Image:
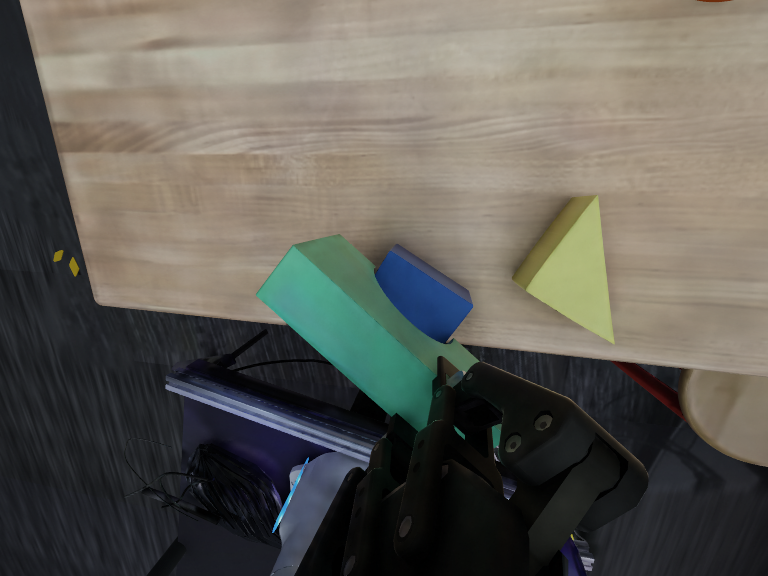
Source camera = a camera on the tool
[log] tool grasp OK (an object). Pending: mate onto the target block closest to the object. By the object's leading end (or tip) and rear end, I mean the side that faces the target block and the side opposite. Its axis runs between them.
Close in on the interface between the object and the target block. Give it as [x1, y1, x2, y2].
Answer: [260, 200, 510, 450]
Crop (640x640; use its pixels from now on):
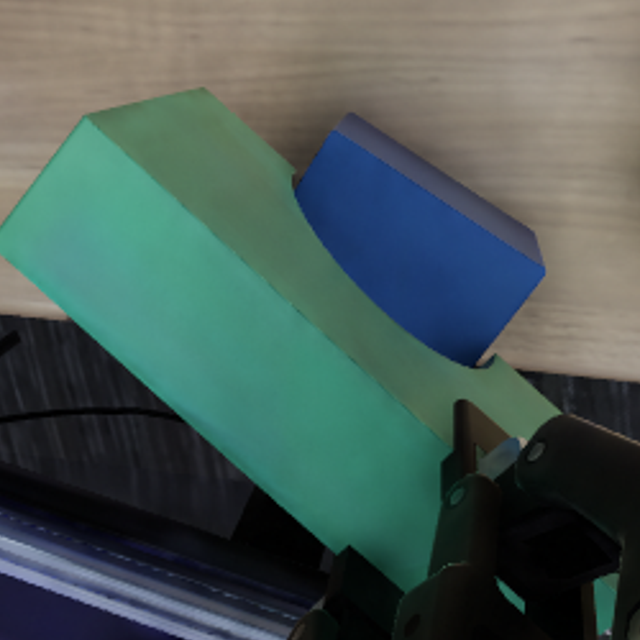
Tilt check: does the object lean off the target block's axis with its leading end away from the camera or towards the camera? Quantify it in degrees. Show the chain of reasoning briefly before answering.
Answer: Leading end at (354, 301)
50 mm back along its center line: (326, 373)
If it were straight, that would be at (325, 377)
The difference has a component of 3.9 px towards the camera
At about 3.73 px/mm, that's 3.9 / 3.73 = 1.0 mm
Its rear end leans asin(1.0 / 50) = 1° that way, so its leading end points away from the camera
Answer: Away, 1°
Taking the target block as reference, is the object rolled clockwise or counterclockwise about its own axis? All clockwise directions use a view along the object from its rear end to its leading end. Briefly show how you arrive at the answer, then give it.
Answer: Across its leading end, its midline runs from (167, 132) to (538, 467)
Matched to the target block, that would run from (145, 164) to (566, 440)
So it's rolled about 9° clockwise
Answer: Clockwise
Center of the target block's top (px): (371, 298)
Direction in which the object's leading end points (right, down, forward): [0.18, -0.25, 0.95]
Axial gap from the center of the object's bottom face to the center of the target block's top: 3.2 mm
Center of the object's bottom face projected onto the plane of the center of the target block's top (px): (356, 297)
